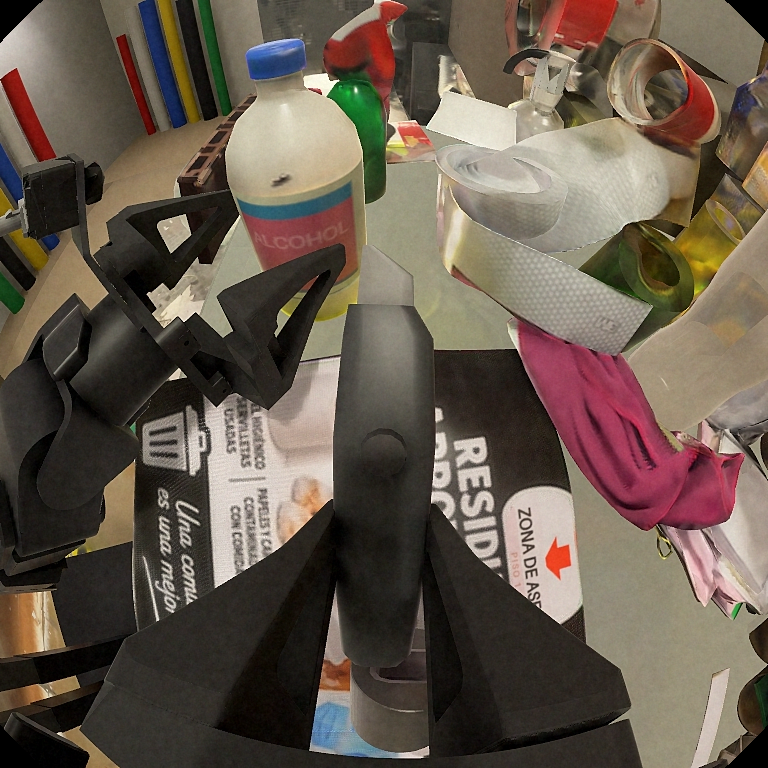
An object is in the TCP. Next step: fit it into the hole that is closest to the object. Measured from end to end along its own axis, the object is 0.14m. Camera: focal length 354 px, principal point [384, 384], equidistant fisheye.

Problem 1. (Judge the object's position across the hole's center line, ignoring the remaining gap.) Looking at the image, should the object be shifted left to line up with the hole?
No
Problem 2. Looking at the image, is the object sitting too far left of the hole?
Yes
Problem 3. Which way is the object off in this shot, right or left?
It's off to the left.
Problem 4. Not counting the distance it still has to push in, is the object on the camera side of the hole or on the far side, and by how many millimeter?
On the camera side, 4.5 mm.
